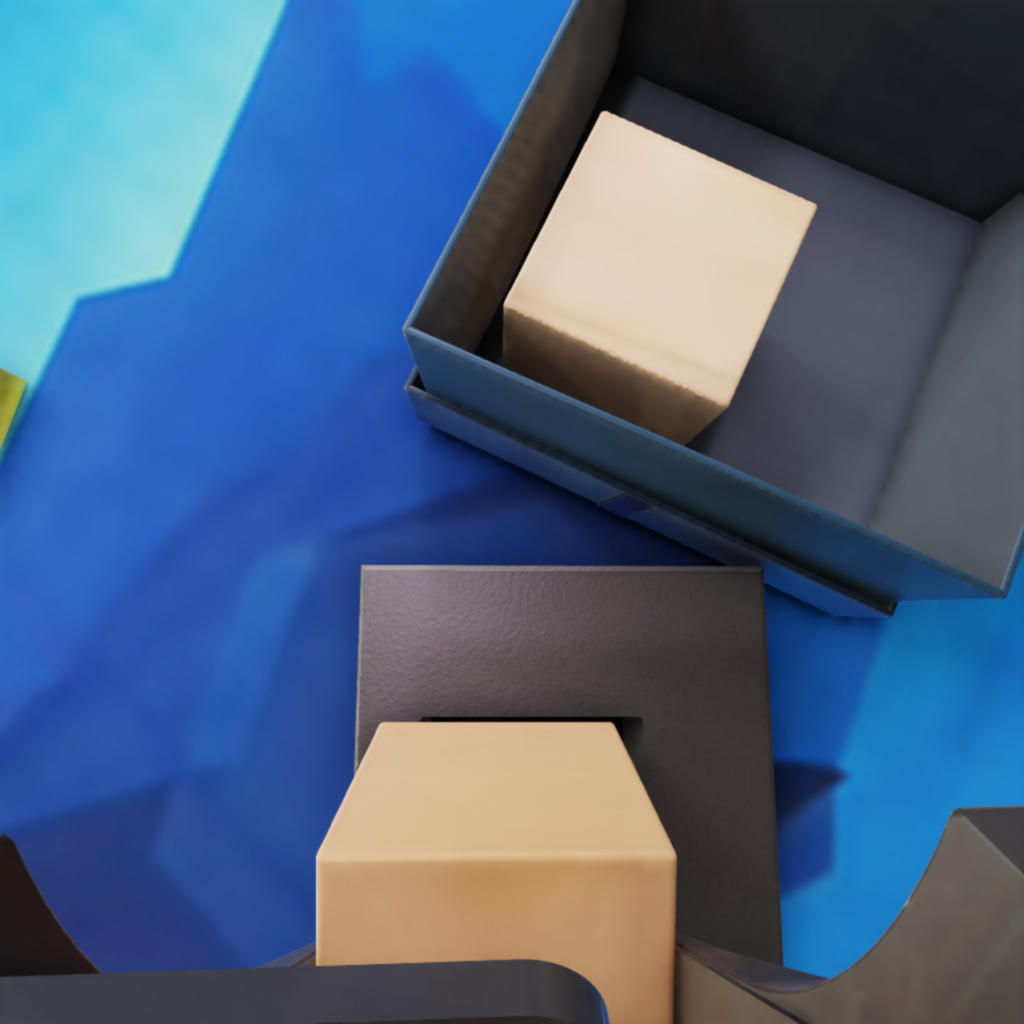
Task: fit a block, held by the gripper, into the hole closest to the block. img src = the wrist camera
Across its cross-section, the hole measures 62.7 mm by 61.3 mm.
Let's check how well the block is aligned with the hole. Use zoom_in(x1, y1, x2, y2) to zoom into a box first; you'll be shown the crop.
zoom_in(220, 544, 700, 1024)
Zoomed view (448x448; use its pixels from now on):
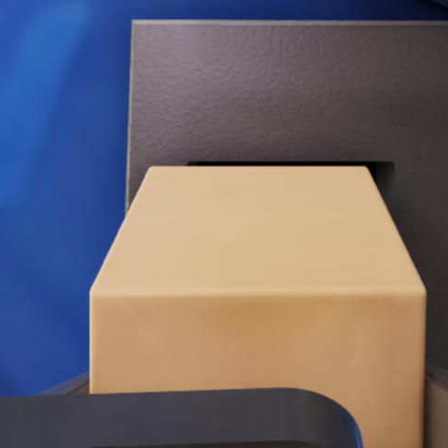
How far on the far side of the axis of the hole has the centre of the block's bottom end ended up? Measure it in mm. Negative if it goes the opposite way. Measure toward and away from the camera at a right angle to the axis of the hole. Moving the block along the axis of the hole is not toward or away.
-4.1
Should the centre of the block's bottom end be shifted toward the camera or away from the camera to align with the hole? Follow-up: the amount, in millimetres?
away, 4.1 mm
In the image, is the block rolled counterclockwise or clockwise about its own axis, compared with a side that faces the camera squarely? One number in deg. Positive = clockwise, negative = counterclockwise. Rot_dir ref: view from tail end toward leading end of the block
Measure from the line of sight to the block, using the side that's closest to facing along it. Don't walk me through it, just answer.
0.3
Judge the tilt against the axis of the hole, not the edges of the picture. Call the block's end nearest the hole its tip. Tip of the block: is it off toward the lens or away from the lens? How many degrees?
Toward the lens, 10.7°
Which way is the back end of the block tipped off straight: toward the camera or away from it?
The back end is tipped away from the camera.
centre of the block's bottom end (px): x=258, y=274
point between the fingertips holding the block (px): x=251, y=373
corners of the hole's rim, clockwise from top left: x=186, y=161, x=394, y=161, x=400, y=391, x=181, y=392
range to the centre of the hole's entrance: 20.0 cm
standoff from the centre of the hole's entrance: 11.0 mm
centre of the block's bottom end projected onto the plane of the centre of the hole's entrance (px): x=258, y=261
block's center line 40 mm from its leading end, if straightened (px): x=257, y=339
